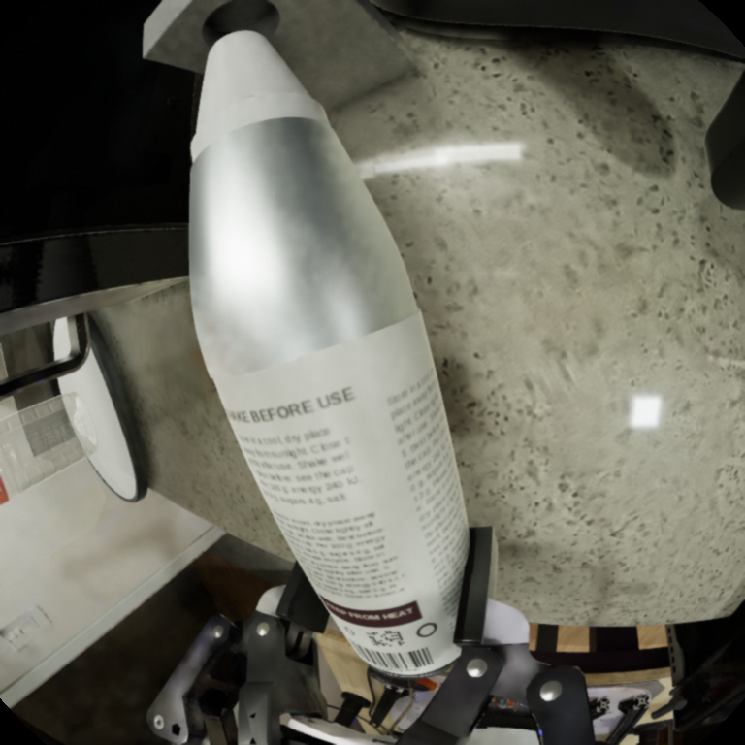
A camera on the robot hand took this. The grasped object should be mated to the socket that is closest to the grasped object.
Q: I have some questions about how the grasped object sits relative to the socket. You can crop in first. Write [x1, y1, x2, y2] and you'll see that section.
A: [70, 0, 420, 350]
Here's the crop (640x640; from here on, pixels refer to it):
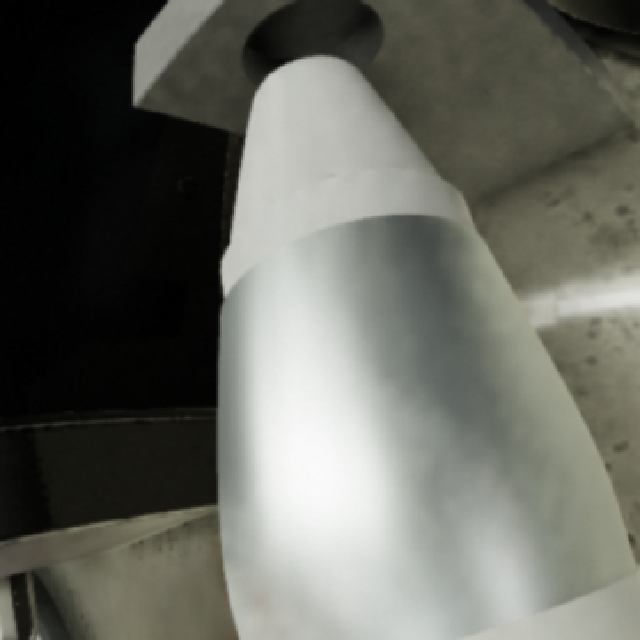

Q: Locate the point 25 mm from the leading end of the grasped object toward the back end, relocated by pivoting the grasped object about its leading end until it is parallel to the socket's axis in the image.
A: (328, 183)

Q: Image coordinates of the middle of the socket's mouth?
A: (313, 47)

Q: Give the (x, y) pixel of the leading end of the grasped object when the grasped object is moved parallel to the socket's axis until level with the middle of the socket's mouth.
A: (301, 63)

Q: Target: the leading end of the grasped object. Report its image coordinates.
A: (306, 85)

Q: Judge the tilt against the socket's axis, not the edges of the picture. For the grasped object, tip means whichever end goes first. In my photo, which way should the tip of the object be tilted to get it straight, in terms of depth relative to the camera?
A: Away from the camera

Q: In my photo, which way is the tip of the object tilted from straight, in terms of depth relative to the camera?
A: Toward the camera

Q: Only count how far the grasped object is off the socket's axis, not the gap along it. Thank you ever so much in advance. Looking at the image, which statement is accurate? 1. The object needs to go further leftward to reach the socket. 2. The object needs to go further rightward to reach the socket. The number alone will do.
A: 2

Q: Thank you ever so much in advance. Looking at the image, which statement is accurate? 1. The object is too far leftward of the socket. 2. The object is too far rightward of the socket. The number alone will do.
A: 1

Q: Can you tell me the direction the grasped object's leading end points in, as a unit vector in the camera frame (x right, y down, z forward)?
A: [-0.27, -0.93, -0.23]

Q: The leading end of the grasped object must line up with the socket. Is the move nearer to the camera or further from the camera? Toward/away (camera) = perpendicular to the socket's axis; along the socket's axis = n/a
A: nearer

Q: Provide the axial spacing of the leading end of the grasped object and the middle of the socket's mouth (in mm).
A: 6.6 mm

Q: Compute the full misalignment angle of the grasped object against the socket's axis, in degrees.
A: 3.1°
